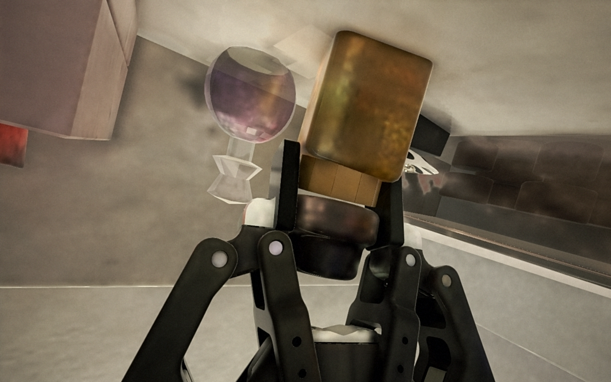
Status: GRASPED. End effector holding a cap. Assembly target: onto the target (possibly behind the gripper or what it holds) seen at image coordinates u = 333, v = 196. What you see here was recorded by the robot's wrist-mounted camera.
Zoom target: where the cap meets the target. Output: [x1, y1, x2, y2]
[240, 150, 380, 290]
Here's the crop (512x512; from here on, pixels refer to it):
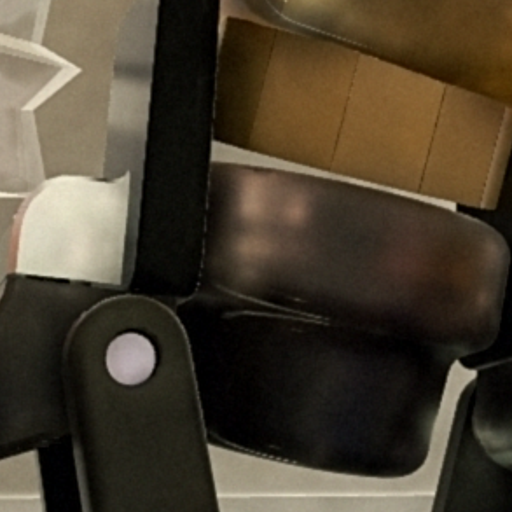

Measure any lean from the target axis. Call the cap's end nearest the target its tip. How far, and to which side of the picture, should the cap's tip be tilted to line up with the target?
3° to the right

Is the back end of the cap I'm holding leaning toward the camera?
Yes.

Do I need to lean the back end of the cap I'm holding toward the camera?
No.
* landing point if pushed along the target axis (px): (336, 169)
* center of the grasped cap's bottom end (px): (328, 198)

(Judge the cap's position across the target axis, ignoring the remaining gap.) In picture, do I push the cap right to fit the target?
Yes

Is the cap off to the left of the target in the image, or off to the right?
It's off to the left.
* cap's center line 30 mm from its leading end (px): (282, 437)
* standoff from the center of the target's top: 3.9 mm
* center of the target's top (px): (341, 170)
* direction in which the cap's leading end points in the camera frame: [0.20, -0.97, 0.15]
